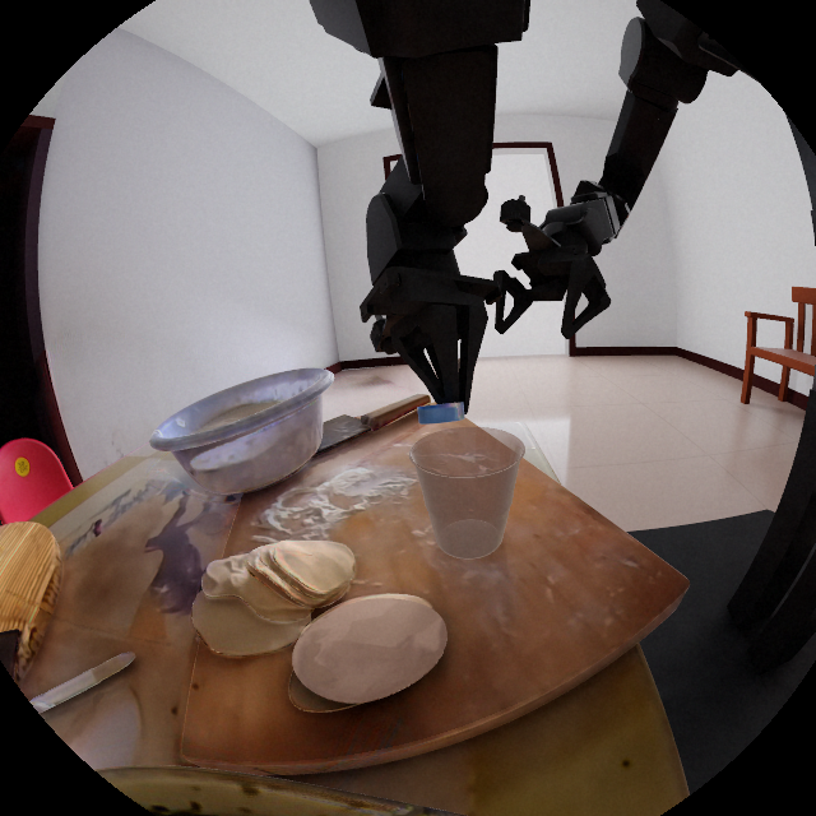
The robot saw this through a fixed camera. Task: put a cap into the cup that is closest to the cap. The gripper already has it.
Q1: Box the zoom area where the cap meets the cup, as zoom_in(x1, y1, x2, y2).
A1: zoom_in(310, 300, 550, 540)
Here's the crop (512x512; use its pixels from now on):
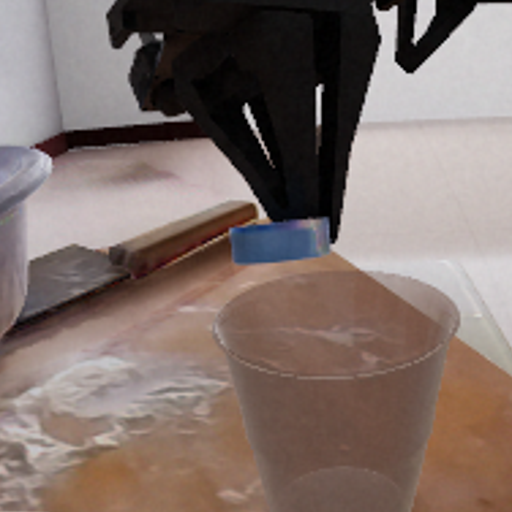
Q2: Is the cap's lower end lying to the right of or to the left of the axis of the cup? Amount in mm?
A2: 16 mm left
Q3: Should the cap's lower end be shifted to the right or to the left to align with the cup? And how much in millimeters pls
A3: 16 mm right
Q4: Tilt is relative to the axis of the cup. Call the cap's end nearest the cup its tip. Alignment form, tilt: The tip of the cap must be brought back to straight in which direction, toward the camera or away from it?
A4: The tip must be brought back 16.9° away from the camera.
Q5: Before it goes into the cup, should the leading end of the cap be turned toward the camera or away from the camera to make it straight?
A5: away
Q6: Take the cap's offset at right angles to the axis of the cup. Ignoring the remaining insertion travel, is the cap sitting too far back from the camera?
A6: Yes.
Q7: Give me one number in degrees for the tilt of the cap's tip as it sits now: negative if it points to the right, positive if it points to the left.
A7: -2.3°
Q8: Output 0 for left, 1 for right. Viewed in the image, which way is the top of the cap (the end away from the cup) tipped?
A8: 0
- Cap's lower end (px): (282, 259)
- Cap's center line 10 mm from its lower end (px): (279, 230)
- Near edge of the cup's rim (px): (343, 374)
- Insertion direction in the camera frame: [0.11, 0.95, 0.29]
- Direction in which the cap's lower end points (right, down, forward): [0.11, 0.99, 0.00]
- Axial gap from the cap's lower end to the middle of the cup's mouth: 7 mm
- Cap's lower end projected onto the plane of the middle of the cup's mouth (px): (283, 278)
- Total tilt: 17.1 degrees
